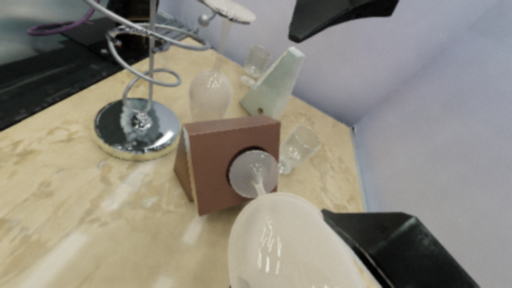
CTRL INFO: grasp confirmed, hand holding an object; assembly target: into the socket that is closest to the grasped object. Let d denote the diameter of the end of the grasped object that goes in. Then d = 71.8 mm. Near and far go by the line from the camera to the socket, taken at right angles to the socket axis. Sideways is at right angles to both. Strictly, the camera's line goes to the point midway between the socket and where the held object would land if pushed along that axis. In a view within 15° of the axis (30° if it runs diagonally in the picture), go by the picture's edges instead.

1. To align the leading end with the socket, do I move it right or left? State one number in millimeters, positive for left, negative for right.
0
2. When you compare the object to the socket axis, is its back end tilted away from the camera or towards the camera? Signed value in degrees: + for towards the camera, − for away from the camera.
18
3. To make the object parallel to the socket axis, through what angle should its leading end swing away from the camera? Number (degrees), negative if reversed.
-18
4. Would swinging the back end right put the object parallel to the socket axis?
Yes
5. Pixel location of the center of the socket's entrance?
(250, 169)
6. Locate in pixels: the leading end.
(254, 174)
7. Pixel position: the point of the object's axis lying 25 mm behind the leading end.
(257, 181)
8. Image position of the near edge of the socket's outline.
(235, 154)
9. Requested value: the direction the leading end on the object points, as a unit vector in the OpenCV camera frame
[-0.15, -0.23, 0.96]
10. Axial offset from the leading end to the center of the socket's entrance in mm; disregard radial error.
15 mm
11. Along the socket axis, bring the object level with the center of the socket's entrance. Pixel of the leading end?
(250, 169)
